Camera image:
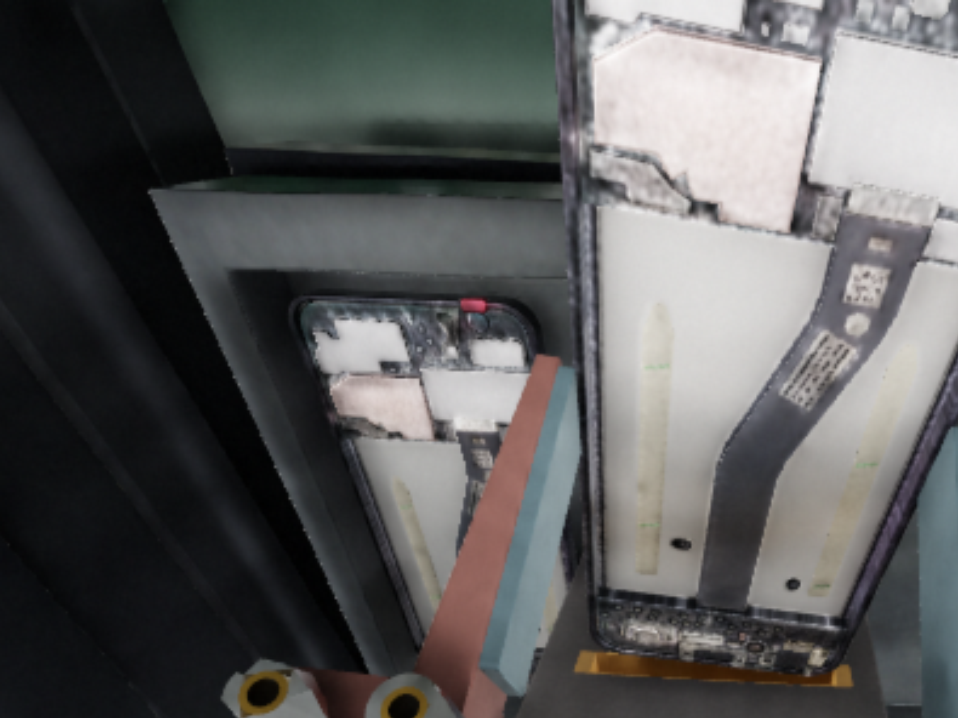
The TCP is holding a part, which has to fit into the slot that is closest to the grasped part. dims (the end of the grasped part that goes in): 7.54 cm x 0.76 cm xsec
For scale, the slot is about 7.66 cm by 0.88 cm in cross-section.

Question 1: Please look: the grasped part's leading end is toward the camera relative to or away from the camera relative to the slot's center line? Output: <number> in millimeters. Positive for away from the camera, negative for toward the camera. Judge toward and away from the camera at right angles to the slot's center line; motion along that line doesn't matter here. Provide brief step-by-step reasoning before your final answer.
Leading end at [714, 656], slot at [714, 669]
Gap along the axis ≈ 5.6 mm
Pushed straight in, it lands at [714, 669]
Its miss has a component of 0.1 px toward the camera
Scale that way ≈ 2.27 px/mm
Offset = 0.1 / 2.27 = 0.0 mm
=> 0.0

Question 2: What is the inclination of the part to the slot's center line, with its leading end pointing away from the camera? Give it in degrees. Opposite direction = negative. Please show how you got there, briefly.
Leading end at [714, 656]
50 mm back along its center line: [737, 544]
If it were straight, that would be at [718, 517]
The difference has a component of 21.7 px toward the camera
At about 2.11 px/mm, that's 21.7 / 2.11 = 10.3 mm
Its rear end leans asin(10.3 / 50) = 12° that way, so its leading end points away from the camera
=> 12

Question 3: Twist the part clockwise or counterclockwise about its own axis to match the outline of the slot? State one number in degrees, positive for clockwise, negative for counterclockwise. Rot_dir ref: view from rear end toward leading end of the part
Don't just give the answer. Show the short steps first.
Across its leading end, its midline runs from [607, 643] to [818, 668]
Matched to the slot, that would run from [607, 642] to [818, 669]
So it's rolled about 0°
=> 0

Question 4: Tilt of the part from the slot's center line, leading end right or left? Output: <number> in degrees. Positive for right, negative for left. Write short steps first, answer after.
Leading end at [714, 656]
50 mm back along its center line: [737, 544]
If it were straight, that would be at [718, 517]
The difference has a component of 19.4 px right
At about 3.92 px/mm, that's 19.4 / 3.92 = 4.9 mm
Its rear end leans asin(4.9 / 50) = 6° that way, so its leading end points left
=> -6
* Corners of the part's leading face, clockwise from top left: [609, 633], [818, 658], [819, 678], [605, 653]
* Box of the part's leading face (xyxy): [605, 633, 819, 678]
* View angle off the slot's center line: 45°
